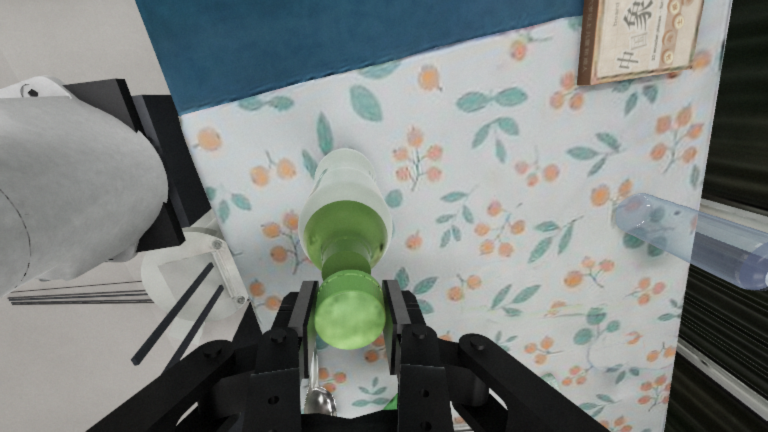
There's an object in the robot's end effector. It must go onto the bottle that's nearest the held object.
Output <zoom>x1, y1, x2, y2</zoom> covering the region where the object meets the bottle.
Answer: <zoom>280, 200, 420, 340</zoom>
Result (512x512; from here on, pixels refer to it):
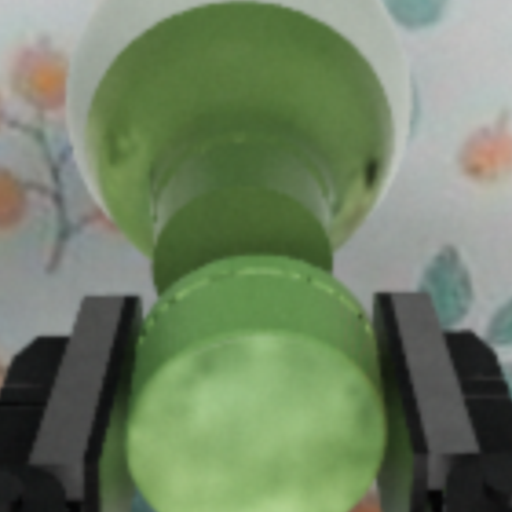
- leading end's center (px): [256, 360]
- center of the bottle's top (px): [243, 267]
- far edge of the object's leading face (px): [258, 460]
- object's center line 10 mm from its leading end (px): [257, 409]
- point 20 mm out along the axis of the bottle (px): [244, 348]
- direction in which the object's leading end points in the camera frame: [-0.10, -0.34, 0.93]
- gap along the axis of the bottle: 19.4 mm
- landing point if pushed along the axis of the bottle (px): [254, 281]

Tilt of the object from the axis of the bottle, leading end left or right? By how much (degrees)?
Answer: 1 degree right

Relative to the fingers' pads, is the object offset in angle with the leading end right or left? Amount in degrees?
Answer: 0 degrees

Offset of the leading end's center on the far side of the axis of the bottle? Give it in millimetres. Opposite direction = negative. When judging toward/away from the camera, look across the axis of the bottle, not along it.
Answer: 2.3

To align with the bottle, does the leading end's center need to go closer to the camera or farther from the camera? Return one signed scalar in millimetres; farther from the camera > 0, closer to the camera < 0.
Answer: -2.3
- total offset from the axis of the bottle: 2.8 mm
